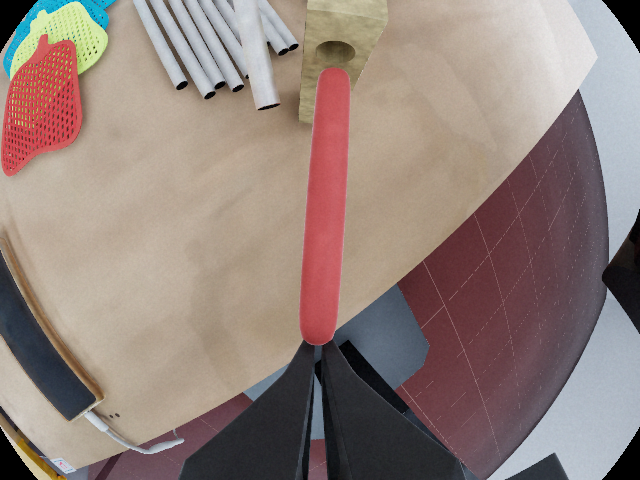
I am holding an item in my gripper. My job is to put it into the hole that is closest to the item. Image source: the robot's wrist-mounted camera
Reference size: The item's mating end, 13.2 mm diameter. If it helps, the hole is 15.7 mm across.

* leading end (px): (334,75)
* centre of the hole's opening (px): (335,52)
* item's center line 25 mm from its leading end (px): (330,129)
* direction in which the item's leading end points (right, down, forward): [0.07, -1.00, -0.01]

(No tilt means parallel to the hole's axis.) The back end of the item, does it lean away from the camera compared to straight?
No

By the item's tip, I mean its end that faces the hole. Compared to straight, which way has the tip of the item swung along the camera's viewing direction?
Away from the camera

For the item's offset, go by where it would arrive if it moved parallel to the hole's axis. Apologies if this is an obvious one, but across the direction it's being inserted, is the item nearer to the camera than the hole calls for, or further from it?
further

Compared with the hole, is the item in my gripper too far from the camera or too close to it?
It's too far from the camera.

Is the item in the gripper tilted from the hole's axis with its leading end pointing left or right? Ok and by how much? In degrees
1 degree right

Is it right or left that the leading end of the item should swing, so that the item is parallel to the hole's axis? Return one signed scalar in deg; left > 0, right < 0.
1
